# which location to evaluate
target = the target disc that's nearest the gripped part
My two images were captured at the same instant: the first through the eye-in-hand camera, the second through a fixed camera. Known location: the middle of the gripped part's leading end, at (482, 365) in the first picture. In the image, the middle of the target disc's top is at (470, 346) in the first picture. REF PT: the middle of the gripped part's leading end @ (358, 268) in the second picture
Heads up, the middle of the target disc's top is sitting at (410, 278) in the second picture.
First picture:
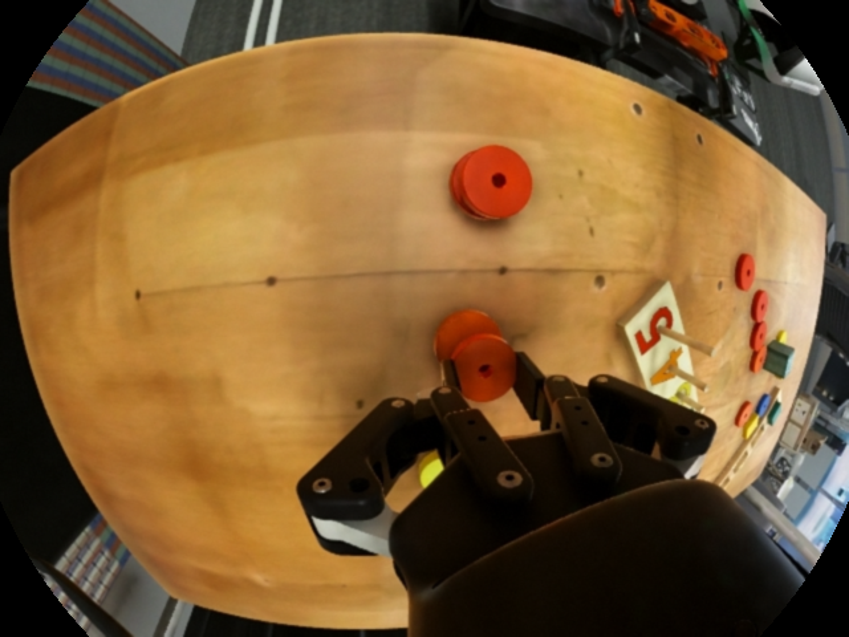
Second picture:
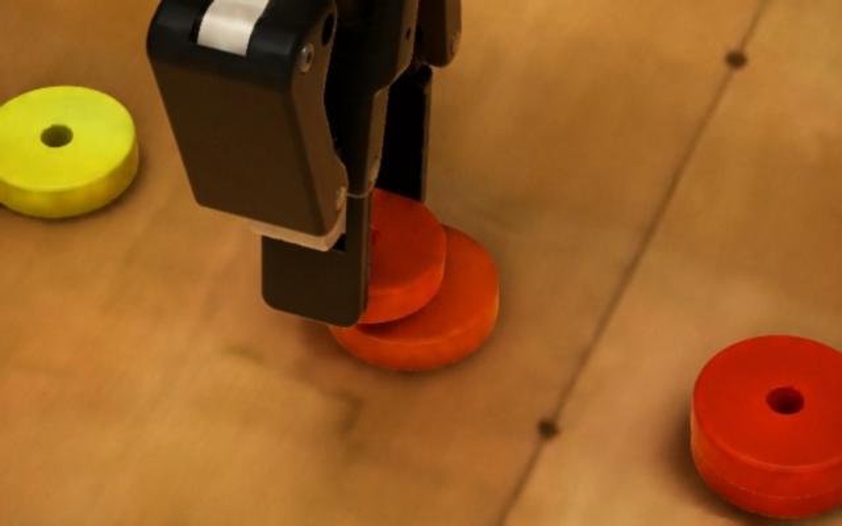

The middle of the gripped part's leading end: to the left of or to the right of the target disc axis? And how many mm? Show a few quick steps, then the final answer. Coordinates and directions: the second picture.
Leading end at (358, 268), target disc at (410, 278)
Gap along the axis ≈ 5.0 mm
Pushed straight on, it lands at (359, 284)
Its miss has a component of 52.0 px left
Scale that way ≈ 4.65 px/mm
Offset = 52.0 / 4.65 = 11.2 mm
=> 11.2 mm left
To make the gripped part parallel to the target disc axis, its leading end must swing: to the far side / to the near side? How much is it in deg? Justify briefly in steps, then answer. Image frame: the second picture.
Leading end at (358, 268)
10 mm back along its center line: (361, 232)
If it were straight, that would be at (357, 234)
The difference has a component of 2.3 px to the far side
At about 3.31 px/mm, that's 2.3 / 3.31 = 0.7 mm
Its back end leans asin(0.7 / 10) = 4° that way, so its leading end points to the near side
=> 4 degrees to the far side
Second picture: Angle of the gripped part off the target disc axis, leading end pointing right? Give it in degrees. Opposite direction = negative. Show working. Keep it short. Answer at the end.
Leading end at (358, 268)
10 mm back along its center line: (361, 232)
If it were straight, that would be at (357, 234)
The difference has a component of 5.0 px right
At about 4.75 px/mm, that's 5.0 / 4.75 = 1.1 mm
Its back end leans asin(1.1 / 10) = 6° that way, so its leading end points left
=> -6
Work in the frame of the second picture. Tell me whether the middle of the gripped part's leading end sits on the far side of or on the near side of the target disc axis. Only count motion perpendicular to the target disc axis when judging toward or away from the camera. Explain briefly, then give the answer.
The second picture: leading end at (358, 268), target disc at (410, 278)
The first picture: leading end at (482, 365), target disc at (470, 346)
Let g be the gap along the axis, d the offset away from the second picture's camera, and s the offset to the right in the second picture
s ≈ -11.2 mm
In the second picture it looks 2.5 mm out along the axis: 0.7 g + 0.71 d + 0.01 s = 2.5
In the first picture it looks -0.9 mm across the axis (right is positive): -0.98 d + 0.2 s = -0.9
Solving: g = 5.1 mm, d = -1.4 mm
=> Near side
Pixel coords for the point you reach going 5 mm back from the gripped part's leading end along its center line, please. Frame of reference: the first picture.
(484, 368)
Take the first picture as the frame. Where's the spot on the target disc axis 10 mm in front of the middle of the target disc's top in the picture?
(475, 353)
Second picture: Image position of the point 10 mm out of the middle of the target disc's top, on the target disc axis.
(410, 245)
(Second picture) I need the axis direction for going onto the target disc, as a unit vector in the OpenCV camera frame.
[0.01, 0.71, 0.71]
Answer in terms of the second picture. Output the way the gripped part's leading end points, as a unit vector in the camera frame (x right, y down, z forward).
[-0.09, 0.76, 0.65]
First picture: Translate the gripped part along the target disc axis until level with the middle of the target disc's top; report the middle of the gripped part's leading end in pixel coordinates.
(479, 362)
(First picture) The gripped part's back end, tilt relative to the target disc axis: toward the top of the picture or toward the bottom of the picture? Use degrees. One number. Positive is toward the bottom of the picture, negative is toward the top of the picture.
-4
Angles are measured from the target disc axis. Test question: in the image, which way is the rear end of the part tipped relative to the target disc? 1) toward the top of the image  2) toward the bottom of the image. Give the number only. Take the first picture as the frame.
1
